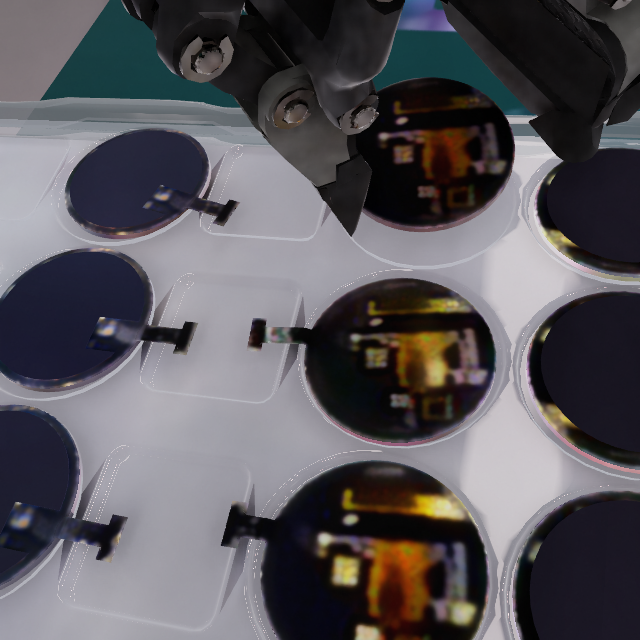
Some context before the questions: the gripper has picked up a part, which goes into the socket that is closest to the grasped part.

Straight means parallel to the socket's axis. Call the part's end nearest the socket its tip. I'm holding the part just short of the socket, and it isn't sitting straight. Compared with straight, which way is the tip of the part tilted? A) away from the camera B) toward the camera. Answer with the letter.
A
